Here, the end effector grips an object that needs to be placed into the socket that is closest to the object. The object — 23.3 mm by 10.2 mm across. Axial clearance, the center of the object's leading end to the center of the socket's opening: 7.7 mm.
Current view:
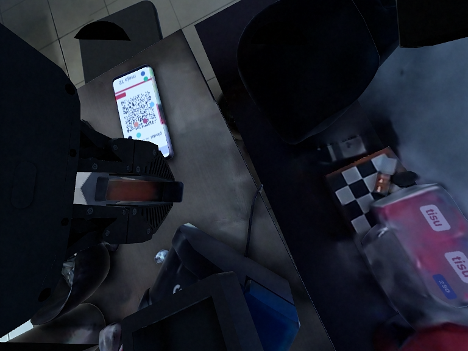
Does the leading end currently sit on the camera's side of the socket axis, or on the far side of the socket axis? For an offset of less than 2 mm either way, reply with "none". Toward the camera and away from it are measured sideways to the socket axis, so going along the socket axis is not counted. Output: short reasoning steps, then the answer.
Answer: Leading end at (108, 189), socket at (102, 189)
Gap along the axis ≈ 7.7 mm
Pushed straight in, it lands at (102, 189)
Its miss has a component of 0.1 px away from the camera
Scale that way ≈ 0.79 px/mm
Offset = 0.1 / 0.79 = 0.1 mm
Answer: none

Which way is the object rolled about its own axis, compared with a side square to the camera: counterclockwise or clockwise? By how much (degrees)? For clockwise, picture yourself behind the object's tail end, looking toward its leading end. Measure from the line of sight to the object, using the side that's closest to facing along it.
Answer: clockwise, 8°

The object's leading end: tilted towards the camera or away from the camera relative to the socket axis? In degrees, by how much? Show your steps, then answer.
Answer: If it were straight, the object would be seen about 46° from end-on
It's seen about 53° from end-on
Its tail end leans 53 - 46 = 7° away from the camera, so its leading end points towards the camera
Answer: towards, 7°

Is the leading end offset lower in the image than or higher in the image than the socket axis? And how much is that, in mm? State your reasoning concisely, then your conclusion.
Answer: Leading end at (108, 189), socket at (102, 189)
Gap along the axis ≈ 7.7 mm
Pushed straight in, it lands at (102, 189)
Its miss has a component of 0.0 px down in the image
Scale that way ≈ 0.93 px/mm
Offset = 0.0 / 0.93 = 0.0 mm
Answer: 0.0 mm

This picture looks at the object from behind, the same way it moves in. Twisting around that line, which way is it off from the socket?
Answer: Clockwise.

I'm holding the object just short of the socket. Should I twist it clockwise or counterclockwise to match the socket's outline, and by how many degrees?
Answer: Counterclockwise, 7 degrees.
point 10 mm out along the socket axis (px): (110, 189)
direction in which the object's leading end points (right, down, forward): [-1.00, -0.03, 0.05]
